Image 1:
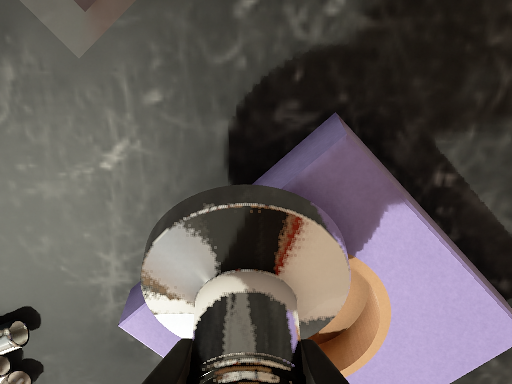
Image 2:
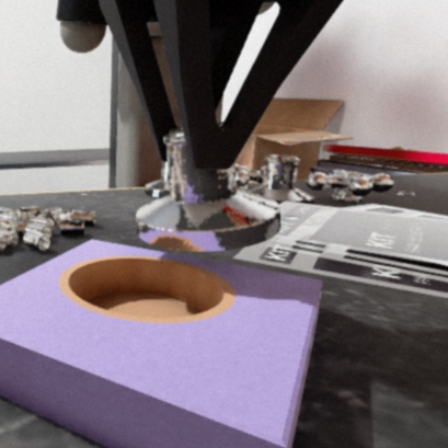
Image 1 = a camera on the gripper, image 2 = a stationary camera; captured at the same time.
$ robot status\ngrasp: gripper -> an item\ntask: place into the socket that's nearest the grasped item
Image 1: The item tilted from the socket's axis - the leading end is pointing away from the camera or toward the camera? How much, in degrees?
toward, 9°
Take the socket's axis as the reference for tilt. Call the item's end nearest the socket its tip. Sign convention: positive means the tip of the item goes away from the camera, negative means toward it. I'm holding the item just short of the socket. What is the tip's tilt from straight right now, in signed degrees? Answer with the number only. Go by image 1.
-9
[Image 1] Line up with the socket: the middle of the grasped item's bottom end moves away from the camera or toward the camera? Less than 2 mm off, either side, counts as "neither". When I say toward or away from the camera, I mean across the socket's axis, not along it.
away
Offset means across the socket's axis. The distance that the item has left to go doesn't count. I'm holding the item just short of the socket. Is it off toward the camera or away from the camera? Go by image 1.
It's off toward the camera.
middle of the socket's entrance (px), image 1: x=296, y=323
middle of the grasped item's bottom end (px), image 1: x=246, y=267
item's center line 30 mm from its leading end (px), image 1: x=245, y=359
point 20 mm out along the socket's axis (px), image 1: x=302, y=368
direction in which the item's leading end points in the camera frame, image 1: [-0.02, -0.58, 0.82]
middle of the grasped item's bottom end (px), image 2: x=204, y=226
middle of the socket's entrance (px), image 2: x=142, y=283
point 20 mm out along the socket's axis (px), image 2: x=144, y=233
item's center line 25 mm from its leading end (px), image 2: x=200, y=169
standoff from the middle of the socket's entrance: 15.9 mm
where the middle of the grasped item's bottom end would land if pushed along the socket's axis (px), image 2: x=201, y=261
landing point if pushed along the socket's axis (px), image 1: x=246, y=236
